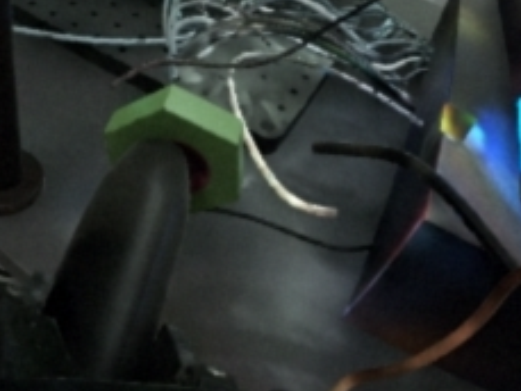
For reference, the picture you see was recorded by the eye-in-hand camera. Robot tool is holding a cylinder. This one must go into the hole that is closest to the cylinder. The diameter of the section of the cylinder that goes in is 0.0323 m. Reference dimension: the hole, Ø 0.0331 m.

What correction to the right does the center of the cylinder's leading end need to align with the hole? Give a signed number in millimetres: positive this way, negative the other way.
7.0

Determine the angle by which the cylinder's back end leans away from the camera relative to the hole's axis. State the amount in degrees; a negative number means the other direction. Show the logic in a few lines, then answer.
Leading end at [159, 157]
50 mm back along its center line: [125, 247]
If it were straight, that would be at [124, 248]
The difference has a component of 0.9 px nearer to the camera
At about 1.46 px/mm, that's 0.9 / 1.46 = 0.6 mm
Its back end leans asin(0.6 / 50) = 1° that way, so its leading end points further from the camera
Answer: -1

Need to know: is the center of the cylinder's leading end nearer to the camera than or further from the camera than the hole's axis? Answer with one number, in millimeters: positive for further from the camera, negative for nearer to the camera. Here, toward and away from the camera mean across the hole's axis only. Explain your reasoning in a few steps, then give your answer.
Leading end at [159, 157], hole at [172, 168]
Gap along the axis ≈ 2.0 mm
Pushed straight in, it lands at [160, 154]
Its miss has a component of 9.9 px nearer to the camera
Scale that way ≈ 1.57 px/mm
Offset = 9.9 / 1.57 = 6.3 mm
Answer: -6.3
